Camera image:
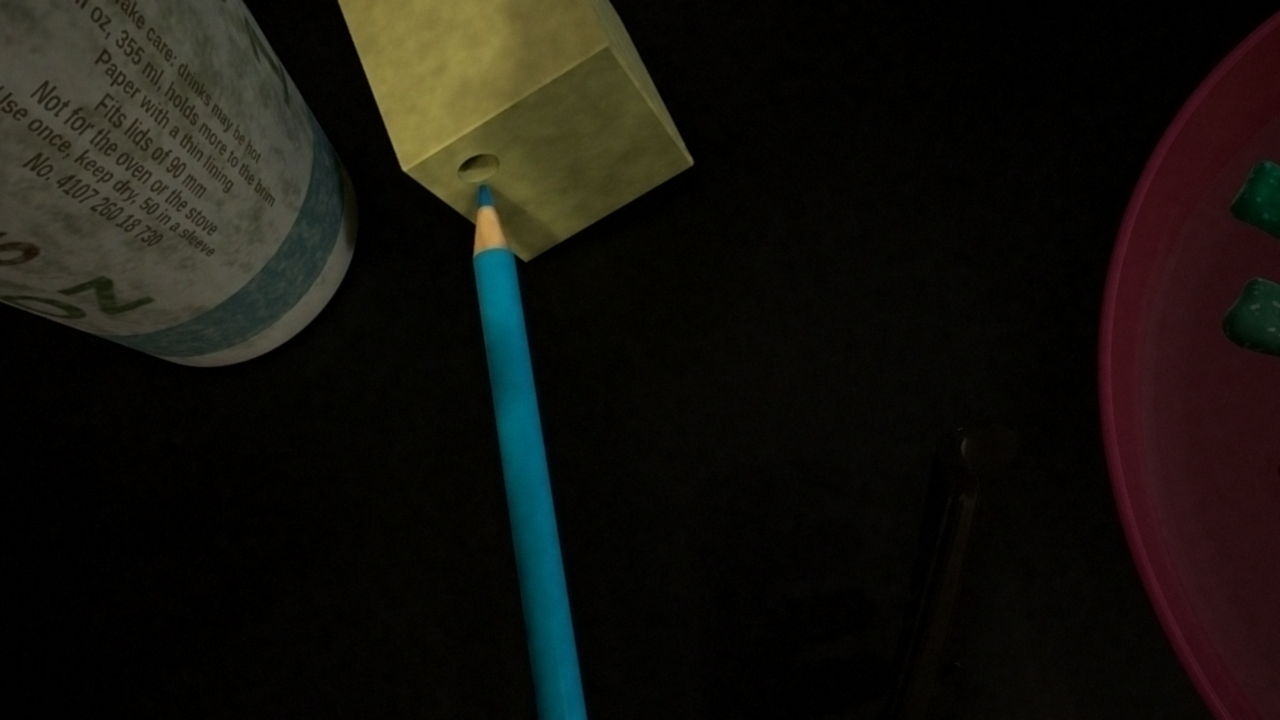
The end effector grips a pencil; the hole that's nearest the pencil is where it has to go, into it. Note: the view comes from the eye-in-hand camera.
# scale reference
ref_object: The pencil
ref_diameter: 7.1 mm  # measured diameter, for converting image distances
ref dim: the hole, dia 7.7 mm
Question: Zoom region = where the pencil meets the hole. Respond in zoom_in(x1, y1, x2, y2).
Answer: zoom_in(350, 110, 580, 340)
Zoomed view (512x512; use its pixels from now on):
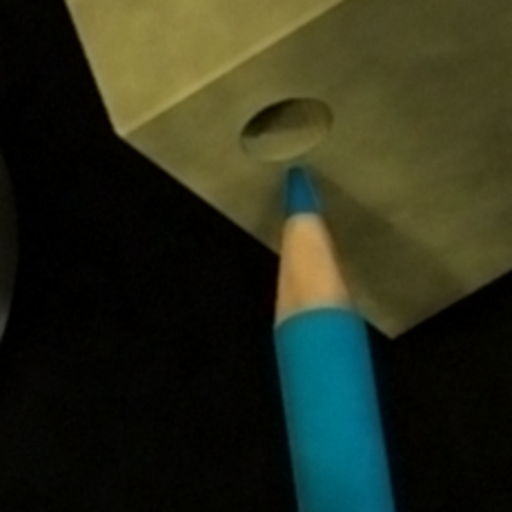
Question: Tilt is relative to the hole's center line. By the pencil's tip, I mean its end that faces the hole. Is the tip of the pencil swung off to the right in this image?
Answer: Yes.
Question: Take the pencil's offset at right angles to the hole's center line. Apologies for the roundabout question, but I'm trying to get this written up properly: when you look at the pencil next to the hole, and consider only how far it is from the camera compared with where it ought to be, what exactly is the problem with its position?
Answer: It's too far from the camera
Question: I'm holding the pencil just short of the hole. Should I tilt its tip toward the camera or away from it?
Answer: Away from the camera.
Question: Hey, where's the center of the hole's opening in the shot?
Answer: [286, 129]
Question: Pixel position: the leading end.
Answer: [295, 166]
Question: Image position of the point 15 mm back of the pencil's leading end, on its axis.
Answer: [320, 333]
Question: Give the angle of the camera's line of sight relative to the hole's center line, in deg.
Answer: 55.6°
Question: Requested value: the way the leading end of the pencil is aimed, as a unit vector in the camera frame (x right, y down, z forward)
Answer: [-0.18, -0.92, 0.34]
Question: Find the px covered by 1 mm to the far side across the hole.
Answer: 7.4
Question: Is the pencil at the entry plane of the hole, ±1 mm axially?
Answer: Yes
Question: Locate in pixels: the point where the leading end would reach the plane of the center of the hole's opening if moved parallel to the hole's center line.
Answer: [292, 159]
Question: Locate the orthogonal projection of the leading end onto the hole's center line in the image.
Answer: [289, 137]
